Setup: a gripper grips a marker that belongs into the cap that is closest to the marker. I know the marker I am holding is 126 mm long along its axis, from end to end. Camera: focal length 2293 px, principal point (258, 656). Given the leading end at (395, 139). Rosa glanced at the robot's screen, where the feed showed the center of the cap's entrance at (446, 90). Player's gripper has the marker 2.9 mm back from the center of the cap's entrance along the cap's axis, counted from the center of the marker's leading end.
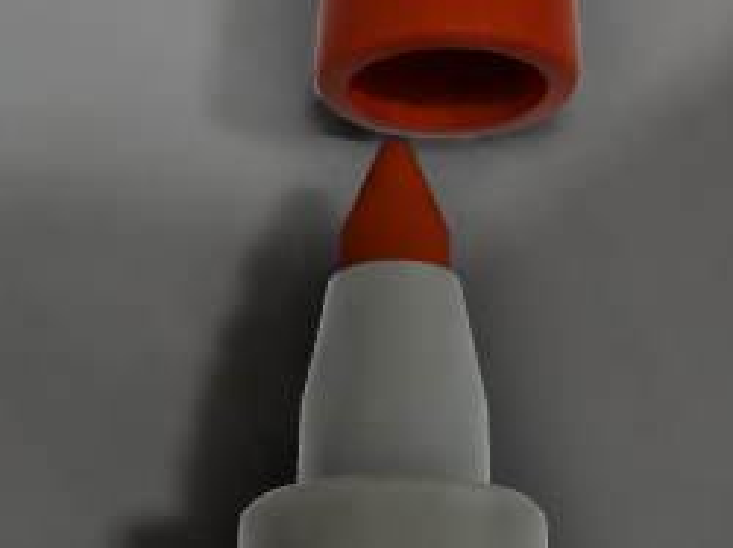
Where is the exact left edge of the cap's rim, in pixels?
(346, 91)

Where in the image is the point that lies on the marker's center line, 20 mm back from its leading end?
(393, 485)

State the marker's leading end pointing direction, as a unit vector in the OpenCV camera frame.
[0.02, -0.98, 0.22]

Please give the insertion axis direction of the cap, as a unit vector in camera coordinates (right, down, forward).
[0.02, -0.99, 0.16]

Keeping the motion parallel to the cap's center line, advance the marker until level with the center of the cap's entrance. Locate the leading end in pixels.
(396, 89)

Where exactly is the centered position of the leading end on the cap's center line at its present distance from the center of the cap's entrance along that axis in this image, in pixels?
(446, 139)

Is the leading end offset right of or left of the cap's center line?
Left

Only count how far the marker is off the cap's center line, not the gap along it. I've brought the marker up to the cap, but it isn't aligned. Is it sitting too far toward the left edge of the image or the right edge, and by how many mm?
The left edge, 2.8 mm

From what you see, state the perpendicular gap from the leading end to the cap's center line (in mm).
2.8 mm
